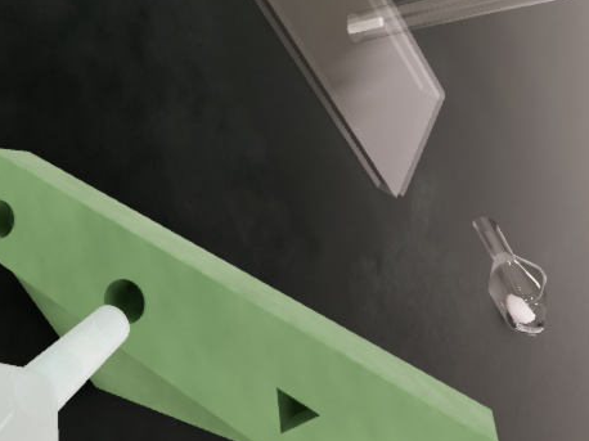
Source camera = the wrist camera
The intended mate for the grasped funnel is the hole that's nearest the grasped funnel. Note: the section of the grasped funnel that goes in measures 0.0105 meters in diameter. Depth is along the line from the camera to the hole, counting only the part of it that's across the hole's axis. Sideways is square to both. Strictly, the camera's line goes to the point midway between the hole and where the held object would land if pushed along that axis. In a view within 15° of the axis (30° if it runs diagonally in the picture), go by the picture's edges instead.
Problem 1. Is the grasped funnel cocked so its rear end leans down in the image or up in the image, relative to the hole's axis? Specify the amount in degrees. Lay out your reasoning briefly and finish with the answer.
Leading end at (110, 324)
30 mm back along its center line: (56, 374)
If it were straight, that would be at (50, 347)
The difference has a component of 27.5 px down in the image
At about 4.88 px/mm, that's 27.5 / 4.88 = 5.6 mm
Its rear end leans asin(5.6 / 30) = 11° that way, so its leading end points up in the image
Final answer: down, 11°
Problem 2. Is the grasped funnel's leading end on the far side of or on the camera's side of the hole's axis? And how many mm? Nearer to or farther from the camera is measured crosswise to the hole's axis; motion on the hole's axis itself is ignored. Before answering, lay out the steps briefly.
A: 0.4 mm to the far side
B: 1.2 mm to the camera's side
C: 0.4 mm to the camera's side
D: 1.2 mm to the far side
Leading end at (110, 324), hole at (124, 301)
Gap along the axis ≈ 14.1 mm
Pushed straight in, it lands at (133, 316)
Its miss has a component of 3.9 px towards the camera
Scale that way ≈ 3.23 px/mm
Offset = 3.9 / 3.23 = 1.2 mm
Final answer: B
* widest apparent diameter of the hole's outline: 46 px
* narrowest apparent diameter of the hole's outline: 39 px
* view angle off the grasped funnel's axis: 32°
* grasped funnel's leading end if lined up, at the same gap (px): (101, 309)
